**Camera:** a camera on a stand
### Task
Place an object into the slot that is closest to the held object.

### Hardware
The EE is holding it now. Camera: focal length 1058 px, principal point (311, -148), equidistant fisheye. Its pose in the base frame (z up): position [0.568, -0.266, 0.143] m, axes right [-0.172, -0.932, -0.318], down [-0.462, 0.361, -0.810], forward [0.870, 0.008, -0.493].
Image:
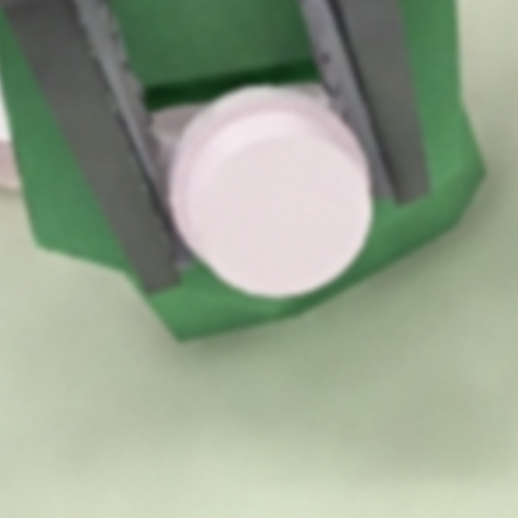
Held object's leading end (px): (230, 106)
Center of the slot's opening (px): (240, 97)
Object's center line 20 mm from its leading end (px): (254, 155)
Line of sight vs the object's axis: 19.3 degrees
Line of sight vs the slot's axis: 25.4 degrees
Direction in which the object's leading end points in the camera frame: [-0.21, -0.07, 0.97]
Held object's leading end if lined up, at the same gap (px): (241, 98)
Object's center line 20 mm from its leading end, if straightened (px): (257, 171)
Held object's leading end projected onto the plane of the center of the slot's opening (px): (230, 104)
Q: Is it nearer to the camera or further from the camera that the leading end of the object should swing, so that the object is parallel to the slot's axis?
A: Nearer
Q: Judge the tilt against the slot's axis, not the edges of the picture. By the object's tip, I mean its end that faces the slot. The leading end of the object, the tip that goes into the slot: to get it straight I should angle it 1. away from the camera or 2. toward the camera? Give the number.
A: 2
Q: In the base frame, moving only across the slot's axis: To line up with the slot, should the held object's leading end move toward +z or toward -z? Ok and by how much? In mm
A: +z, 0.3 mm
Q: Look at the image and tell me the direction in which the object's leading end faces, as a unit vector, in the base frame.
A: [0.92, 0.18, -0.36]
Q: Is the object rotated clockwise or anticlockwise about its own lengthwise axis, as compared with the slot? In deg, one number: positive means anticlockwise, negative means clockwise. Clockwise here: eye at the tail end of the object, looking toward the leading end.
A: 1.4
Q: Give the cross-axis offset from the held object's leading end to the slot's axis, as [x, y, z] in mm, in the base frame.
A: [0.4, -1.8, 0.3]
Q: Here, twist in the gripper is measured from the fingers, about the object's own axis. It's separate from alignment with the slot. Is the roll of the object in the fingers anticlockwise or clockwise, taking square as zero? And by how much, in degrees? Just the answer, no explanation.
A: Clockwise, 8.6 degrees
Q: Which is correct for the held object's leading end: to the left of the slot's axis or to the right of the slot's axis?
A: Left
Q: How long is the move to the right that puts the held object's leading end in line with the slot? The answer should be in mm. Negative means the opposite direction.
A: 1.8
